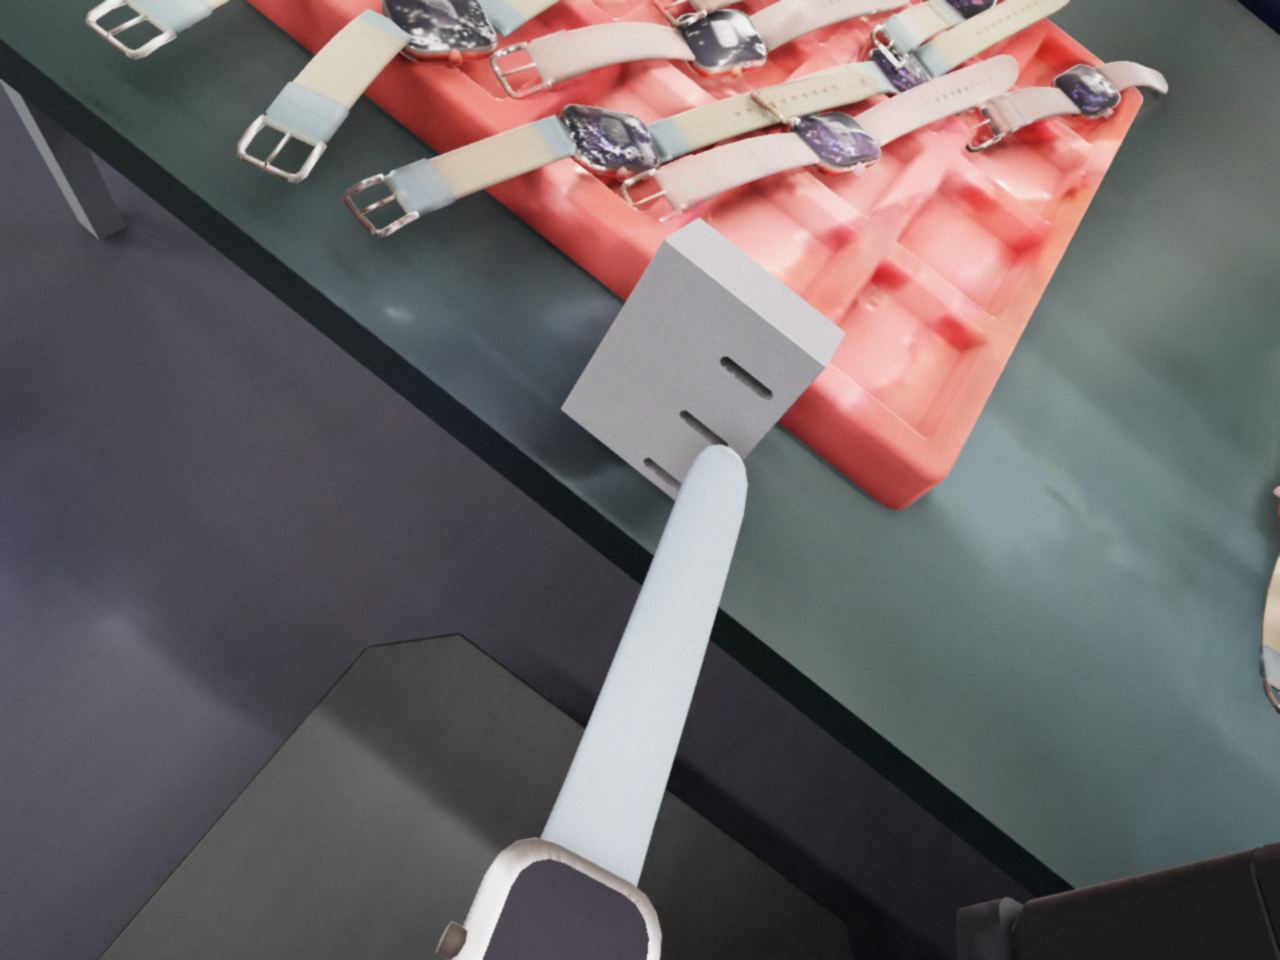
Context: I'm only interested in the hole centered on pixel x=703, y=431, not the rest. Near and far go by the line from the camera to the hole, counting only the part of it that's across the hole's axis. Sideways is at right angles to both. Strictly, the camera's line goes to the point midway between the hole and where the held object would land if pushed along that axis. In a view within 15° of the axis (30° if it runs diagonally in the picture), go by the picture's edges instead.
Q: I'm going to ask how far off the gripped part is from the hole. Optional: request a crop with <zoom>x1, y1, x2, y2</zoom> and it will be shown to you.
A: <zoom>640, 370, 840, 570</zoom>
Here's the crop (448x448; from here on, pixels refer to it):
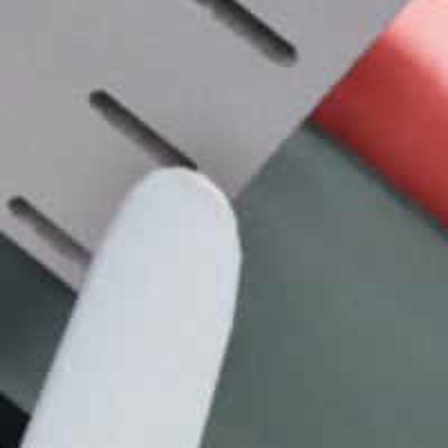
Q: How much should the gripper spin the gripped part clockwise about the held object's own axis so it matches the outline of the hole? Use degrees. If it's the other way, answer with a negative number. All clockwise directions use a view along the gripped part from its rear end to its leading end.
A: 1
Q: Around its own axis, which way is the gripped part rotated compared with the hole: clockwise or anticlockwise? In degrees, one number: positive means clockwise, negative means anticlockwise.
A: -1
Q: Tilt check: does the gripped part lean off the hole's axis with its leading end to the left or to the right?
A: Left
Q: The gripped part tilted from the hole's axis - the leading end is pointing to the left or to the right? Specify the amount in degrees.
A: Left, 10°
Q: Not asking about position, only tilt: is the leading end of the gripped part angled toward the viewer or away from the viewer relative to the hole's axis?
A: Toward
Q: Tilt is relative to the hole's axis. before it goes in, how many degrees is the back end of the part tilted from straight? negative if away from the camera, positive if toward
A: -5°
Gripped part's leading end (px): (198, 180)
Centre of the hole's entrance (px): (143, 136)
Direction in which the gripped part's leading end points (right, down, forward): [0.28, -0.62, 0.73]
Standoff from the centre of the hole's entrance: 5 mm
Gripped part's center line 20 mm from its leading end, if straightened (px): (152, 247)
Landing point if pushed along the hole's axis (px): (210, 163)
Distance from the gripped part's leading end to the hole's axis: 11 mm
